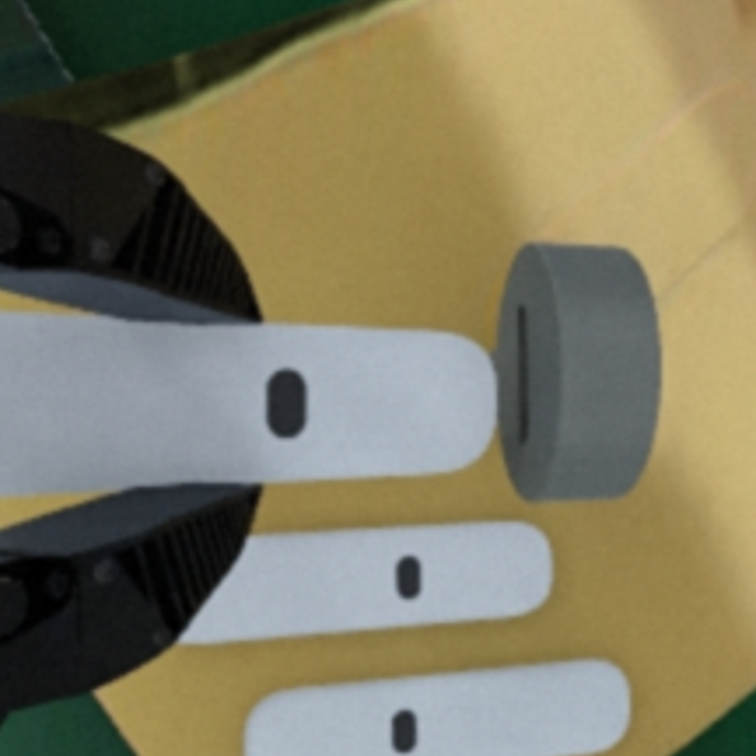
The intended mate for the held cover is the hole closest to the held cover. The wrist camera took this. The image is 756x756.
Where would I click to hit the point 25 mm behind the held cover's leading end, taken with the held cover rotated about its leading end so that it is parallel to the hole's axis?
[407, 402]
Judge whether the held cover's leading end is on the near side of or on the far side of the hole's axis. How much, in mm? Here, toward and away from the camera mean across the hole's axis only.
Can't tell exactly from this view: somewhere between 6.0 mm to the near side and 11.0 mm to the far side. A closer look or another angle would help.
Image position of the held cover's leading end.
[496, 402]
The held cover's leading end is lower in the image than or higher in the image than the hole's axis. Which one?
Lower
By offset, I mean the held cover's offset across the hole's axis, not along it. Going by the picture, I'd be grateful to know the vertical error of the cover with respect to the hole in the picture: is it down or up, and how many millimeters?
Down, 8.2 mm
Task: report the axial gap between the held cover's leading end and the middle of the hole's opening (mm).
8.8
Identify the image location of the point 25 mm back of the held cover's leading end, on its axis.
[414, 402]
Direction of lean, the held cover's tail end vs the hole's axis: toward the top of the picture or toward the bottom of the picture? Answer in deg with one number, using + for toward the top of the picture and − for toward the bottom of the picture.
0.3
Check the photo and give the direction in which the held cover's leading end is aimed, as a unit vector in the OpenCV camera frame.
[0.86, -0.02, 0.51]
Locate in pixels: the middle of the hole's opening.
[523, 373]
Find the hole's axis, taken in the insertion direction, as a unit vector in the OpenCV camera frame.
[0.97, -0.01, 0.26]
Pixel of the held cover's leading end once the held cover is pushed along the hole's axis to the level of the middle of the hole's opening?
[526, 402]
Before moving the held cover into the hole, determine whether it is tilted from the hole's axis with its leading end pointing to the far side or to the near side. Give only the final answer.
Far side
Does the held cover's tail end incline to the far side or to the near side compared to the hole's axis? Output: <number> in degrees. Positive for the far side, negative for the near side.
-15.3
